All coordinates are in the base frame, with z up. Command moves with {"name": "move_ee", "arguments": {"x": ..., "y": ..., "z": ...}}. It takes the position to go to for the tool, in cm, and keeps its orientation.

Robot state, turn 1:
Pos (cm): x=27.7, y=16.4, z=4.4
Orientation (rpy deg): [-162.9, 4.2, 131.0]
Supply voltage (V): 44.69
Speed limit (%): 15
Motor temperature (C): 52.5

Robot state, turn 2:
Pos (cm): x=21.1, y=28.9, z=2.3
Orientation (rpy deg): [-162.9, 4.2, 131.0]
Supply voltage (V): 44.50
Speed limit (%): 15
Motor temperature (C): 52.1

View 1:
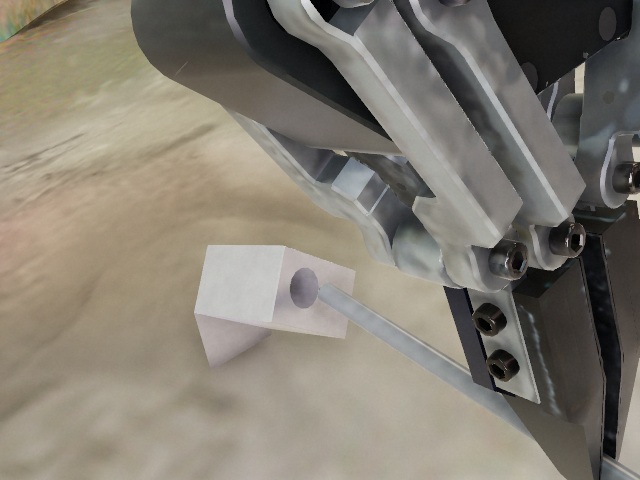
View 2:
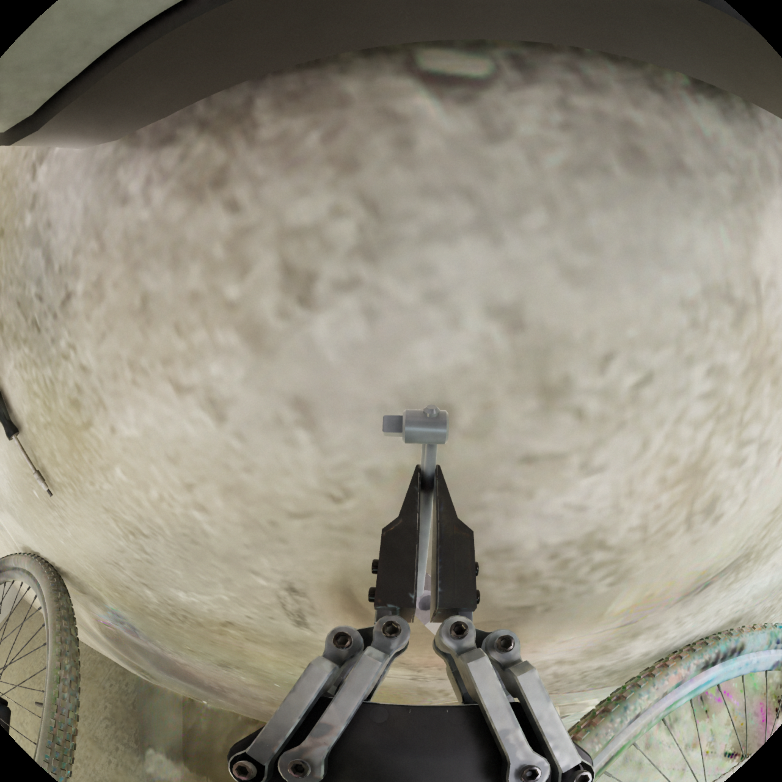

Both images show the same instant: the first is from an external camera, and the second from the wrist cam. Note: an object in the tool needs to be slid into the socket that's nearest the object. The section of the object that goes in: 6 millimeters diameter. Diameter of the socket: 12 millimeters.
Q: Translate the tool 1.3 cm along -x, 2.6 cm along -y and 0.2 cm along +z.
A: {"name": "move_ee", "arguments": {"x": 19.8, "y": 26.3, "z": 2.5}}
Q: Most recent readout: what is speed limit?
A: 15%
